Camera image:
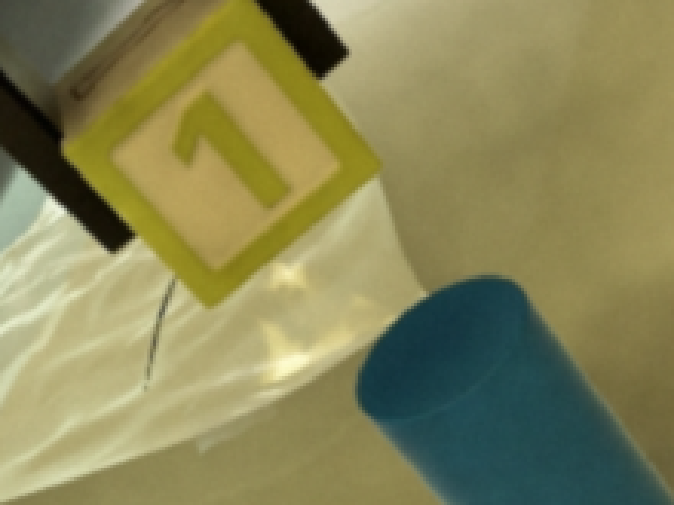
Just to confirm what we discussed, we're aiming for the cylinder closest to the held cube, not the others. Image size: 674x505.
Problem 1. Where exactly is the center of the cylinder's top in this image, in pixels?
[436, 346]
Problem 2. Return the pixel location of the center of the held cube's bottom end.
[273, 205]
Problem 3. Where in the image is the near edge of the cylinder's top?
[472, 388]
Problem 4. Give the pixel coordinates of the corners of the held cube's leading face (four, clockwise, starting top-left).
[177, 236], [331, 104], [387, 168], [210, 316]
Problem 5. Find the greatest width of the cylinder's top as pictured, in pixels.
200
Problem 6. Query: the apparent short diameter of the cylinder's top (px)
102
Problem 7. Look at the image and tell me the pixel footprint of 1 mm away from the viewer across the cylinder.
3.6
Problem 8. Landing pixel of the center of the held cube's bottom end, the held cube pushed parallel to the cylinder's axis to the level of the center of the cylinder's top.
[403, 363]
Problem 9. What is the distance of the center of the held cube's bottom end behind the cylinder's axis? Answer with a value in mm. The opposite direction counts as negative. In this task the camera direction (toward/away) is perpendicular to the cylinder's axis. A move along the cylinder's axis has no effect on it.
2.0
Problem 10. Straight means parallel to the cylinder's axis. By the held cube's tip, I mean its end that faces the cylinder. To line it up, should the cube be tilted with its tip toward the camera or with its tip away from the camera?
Tilt it 2° with its tip away from the camera.
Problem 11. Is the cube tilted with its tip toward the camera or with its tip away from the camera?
It's tilted 2° with its tip toward the camera.
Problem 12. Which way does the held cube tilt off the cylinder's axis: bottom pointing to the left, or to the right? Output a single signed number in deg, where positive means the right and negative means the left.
1
